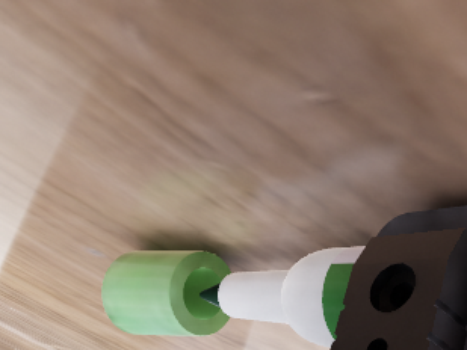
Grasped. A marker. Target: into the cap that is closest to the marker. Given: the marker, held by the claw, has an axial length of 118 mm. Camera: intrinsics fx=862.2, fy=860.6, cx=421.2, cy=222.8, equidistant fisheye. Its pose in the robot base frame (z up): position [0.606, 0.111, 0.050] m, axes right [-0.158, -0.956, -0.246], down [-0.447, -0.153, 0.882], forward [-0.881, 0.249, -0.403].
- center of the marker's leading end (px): [205, 294]
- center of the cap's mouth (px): [203, 293]
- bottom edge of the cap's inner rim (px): [203, 319]
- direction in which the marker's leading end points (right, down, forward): [-0.82, 0.04, 0.57]
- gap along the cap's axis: 1.1 mm
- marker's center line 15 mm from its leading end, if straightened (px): [259, 295]
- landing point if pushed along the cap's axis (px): [202, 294]
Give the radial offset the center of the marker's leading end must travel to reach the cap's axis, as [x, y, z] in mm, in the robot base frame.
[-0.3, -0.1, -0.3]
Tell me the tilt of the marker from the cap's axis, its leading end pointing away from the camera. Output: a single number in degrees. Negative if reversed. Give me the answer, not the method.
-3
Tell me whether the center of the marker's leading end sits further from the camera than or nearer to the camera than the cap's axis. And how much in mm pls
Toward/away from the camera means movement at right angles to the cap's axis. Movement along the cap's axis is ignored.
nearer, 0.4 mm
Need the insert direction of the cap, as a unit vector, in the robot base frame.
[-0.44, 0.90, -0.01]
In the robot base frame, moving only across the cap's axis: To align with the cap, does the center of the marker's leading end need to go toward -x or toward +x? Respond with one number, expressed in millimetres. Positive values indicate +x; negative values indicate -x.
-0.3
